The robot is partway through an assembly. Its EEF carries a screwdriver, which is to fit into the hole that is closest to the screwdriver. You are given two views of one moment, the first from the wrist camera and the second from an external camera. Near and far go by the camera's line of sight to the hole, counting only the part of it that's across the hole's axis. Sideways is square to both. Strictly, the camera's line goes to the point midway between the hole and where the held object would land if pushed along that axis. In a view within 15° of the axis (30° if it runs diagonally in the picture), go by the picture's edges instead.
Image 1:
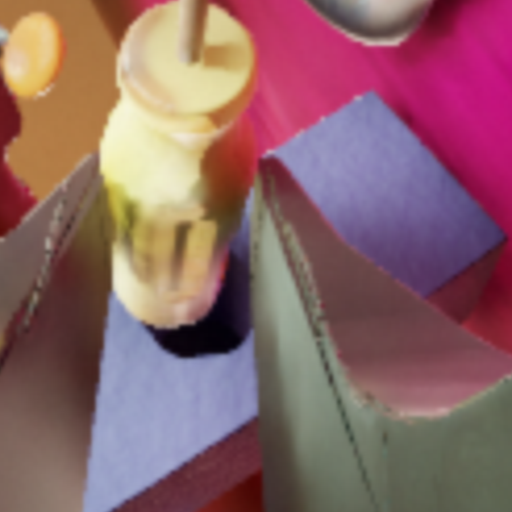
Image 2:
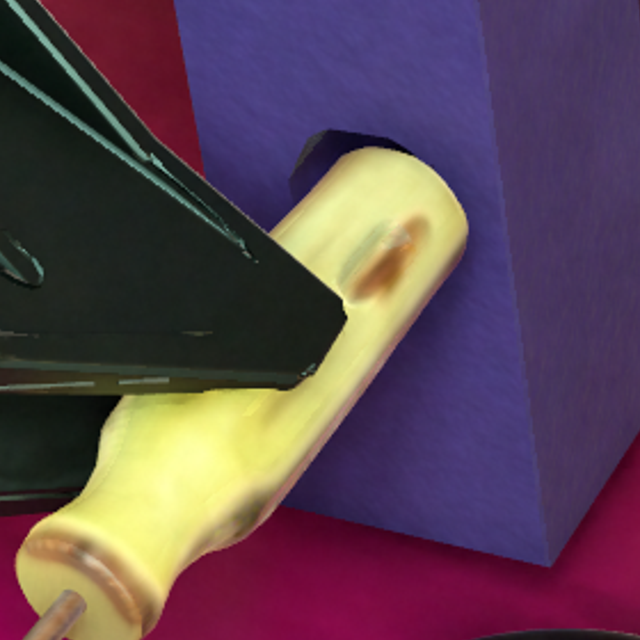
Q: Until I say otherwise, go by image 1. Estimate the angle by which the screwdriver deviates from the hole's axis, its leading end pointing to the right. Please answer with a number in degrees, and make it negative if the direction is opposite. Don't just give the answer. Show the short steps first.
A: Leading end at (167, 280)
50 mm back along its center line: (181, 129)
If it were straight, that would be at (147, 115)
The difference has a component of 33.3 px to the right
At about 8.16 px/mm, that's 33.3 / 8.16 = 4.1 mm
Its back end leans asin(4.1 / 50) = 5° that way, so its leading end points to the left
Answer: -5
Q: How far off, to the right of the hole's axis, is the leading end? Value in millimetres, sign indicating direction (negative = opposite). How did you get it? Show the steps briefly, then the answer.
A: Leading end at (167, 280), hole at (198, 300)
Gap along the axis ≈ 1.7 mm
Pushed straight in, it lands at (167, 284)
Its miss has a component of 29.4 px to the left
Scale that way ≈ 6.1 px/mm
Offset = 29.4 / 6.1 = 4.8 mm
Answer: -4.8
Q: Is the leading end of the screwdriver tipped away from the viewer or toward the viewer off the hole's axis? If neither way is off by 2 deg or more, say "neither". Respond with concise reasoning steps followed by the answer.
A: Leading end at (167, 280)
50 mm back along its center line: (181, 129)
If it were straight, that would be at (147, 115)
The difference has a component of 15.9 px toward the viewer
At about 6.89 px/mm, that's 15.9 / 6.89 = 2.3 mm
Its back end leans asin(2.3 / 50) = 3° that way, so its leading end points away from the viewer
Answer: Away
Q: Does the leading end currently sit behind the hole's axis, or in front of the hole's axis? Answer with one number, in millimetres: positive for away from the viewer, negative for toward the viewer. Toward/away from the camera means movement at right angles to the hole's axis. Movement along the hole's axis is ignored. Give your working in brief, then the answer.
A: Image 1: leading end at (167, 280), hole at (198, 300)
Image 2: leading end at (405, 203), hole at (372, 205)
Let g be the gap along the axis, d the offset away from image 1's camera, and s the offset to the right in image 1
s ≈ -4.8 mm
In image 1 it looks 3.6 mm out along the axis: 0.39 g + 0.92 d + 0.03 s = 3.6
In image 2 it looks -2.4 mm out along the axis: 0.72 g - 0.08 d + 0.69 s = -2.4
Solving: g = 1.6 mm, d = 3.4 mm
Answer: 3.4
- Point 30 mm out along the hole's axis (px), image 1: (193, 217)
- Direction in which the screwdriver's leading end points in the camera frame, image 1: [-0.09, 0.54, 0.83]
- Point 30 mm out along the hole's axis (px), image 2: (248, 367)
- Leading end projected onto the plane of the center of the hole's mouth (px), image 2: (412, 195)
